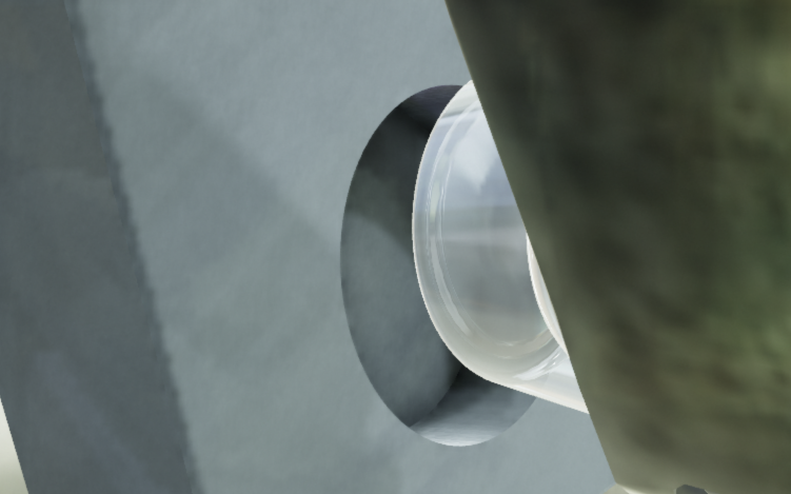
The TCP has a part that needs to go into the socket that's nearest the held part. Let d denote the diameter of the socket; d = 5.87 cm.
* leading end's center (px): (515, 226)
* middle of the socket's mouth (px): (468, 266)
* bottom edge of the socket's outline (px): (477, 443)
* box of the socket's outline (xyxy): [340, 85, 569, 444]
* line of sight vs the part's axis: 52 degrees
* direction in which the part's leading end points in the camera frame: [-0.79, -0.06, 0.60]
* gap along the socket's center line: 0.0089 m
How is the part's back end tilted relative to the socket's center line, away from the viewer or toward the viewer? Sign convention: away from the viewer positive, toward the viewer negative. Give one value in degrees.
-1
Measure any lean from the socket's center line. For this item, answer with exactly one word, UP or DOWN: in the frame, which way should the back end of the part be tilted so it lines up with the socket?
UP
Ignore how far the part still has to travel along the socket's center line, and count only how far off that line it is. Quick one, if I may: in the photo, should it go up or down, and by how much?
Down, 6.1 mm
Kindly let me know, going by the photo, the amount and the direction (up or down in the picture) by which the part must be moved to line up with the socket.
Down, 6.1 mm
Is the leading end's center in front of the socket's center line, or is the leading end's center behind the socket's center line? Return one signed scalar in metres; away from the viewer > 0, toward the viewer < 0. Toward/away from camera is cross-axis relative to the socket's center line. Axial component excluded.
0.0014
